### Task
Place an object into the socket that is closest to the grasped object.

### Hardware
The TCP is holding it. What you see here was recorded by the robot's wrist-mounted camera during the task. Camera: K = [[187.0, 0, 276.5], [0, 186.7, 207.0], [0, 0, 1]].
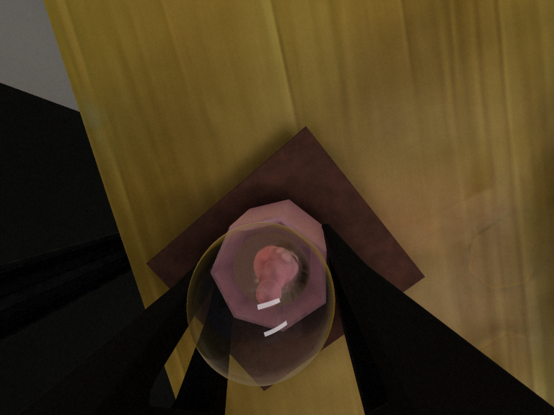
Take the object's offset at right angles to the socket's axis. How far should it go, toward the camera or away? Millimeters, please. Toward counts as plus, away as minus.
-2.4 mm
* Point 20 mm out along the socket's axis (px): (276,261)
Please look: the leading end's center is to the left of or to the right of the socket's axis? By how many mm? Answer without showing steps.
0.8 mm right
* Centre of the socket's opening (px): (277,246)
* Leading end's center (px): (279,244)
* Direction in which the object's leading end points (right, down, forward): [0.12, -0.11, 0.99]
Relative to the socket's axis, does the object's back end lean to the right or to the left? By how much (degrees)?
5 degrees left
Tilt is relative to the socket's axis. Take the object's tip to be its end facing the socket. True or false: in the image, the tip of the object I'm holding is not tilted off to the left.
True
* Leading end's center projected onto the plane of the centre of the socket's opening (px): (279,242)
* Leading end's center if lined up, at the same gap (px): (277,248)
